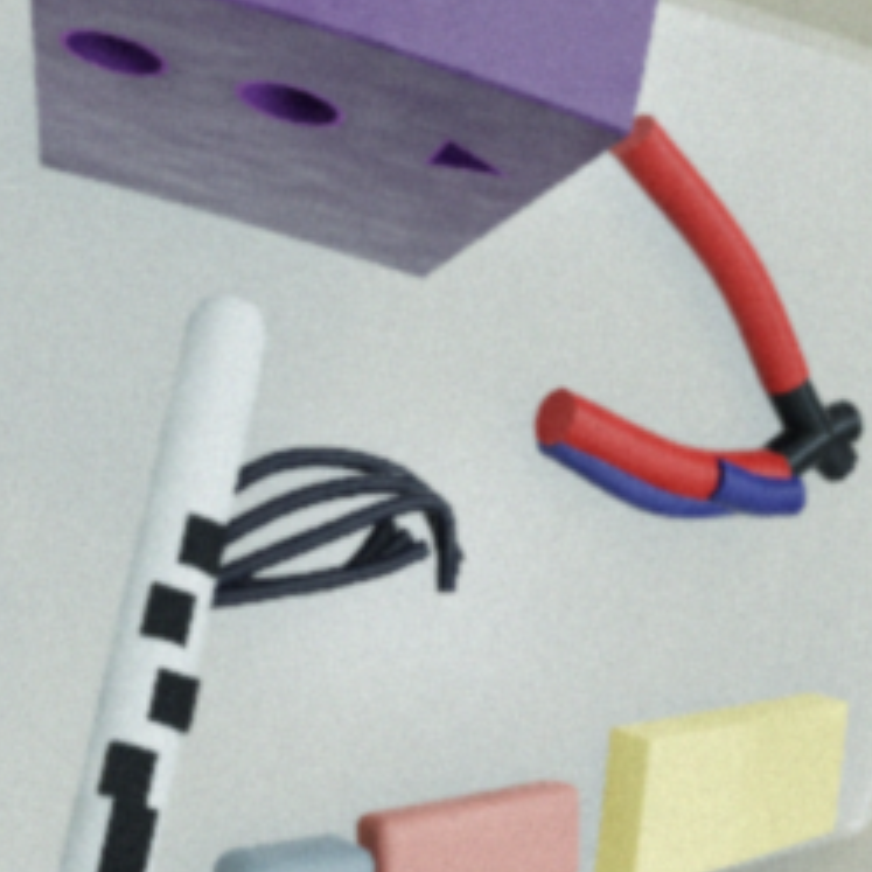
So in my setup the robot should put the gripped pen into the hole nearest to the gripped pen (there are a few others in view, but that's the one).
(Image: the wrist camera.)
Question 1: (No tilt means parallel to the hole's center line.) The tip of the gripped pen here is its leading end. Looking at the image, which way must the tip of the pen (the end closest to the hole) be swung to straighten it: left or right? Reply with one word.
right
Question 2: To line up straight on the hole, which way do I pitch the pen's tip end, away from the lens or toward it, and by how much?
Toward the lens, 18°
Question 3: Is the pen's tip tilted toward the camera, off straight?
No.
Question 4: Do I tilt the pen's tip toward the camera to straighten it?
Yes.
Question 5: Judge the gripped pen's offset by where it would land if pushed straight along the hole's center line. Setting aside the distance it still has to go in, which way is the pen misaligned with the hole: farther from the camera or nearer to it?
Nearer
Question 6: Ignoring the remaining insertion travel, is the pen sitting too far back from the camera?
No.
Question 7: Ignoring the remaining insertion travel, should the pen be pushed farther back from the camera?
Yes.
